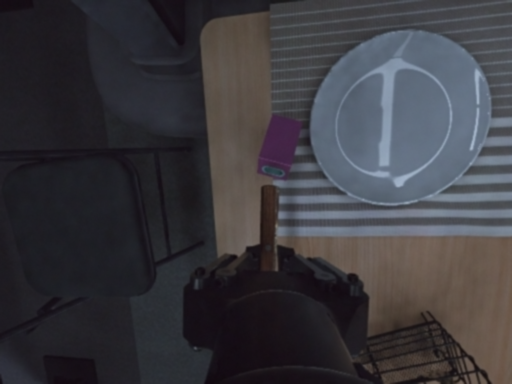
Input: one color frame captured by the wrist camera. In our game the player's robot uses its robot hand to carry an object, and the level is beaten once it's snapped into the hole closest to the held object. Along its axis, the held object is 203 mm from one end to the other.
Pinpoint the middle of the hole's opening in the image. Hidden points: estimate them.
[273, 171]

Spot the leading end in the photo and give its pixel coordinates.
[270, 185]

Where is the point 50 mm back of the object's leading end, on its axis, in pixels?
[268, 233]

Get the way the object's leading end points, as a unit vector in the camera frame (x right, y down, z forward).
[0.05, -0.99, 0.13]

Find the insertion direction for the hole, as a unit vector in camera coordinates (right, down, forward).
[0.27, -0.89, 0.36]

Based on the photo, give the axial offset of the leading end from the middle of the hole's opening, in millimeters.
17.7 mm

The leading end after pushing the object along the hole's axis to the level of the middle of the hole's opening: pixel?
[274, 170]

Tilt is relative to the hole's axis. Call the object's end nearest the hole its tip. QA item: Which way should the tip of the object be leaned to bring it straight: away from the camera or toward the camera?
The tip should be leaned 14° away from the camera.

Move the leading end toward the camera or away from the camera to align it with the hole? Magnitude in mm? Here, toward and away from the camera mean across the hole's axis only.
Can't tell exactly from this view: probably between 2.0 mm toward and 8.0 mm away. I'd look again from closer, or from another side.
